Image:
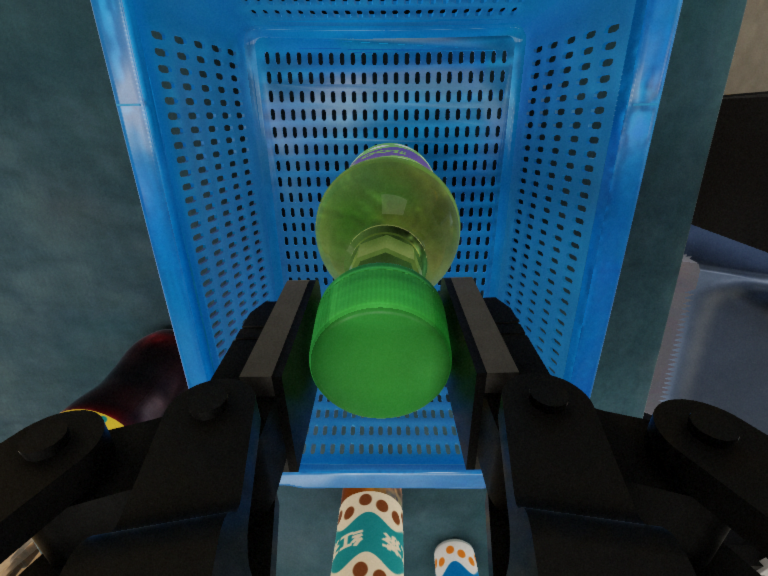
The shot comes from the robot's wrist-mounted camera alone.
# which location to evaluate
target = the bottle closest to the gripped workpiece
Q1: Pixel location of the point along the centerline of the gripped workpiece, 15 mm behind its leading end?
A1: (380, 358)

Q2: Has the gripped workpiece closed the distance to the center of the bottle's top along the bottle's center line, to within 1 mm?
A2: No

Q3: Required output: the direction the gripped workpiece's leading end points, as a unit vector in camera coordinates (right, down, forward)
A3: [0.00, -0.46, 0.89]

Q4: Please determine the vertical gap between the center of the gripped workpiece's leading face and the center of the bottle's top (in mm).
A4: 32.1 mm

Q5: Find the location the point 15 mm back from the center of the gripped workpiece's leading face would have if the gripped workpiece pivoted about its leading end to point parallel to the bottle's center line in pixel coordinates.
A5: (379, 354)

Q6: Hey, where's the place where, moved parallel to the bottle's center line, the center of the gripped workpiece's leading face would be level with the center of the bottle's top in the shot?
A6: (384, 272)

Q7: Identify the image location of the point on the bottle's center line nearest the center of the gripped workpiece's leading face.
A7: (381, 336)

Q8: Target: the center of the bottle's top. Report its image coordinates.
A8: (384, 285)

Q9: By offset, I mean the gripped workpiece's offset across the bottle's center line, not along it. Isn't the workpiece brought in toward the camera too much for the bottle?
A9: Yes

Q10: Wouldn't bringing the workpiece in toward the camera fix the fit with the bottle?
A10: No

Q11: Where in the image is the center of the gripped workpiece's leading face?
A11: (381, 320)

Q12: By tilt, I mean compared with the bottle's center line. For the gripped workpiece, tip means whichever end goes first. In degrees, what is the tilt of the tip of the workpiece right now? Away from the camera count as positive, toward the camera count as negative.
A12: -4°

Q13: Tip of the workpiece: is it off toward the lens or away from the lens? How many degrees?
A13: Toward the lens, 4°
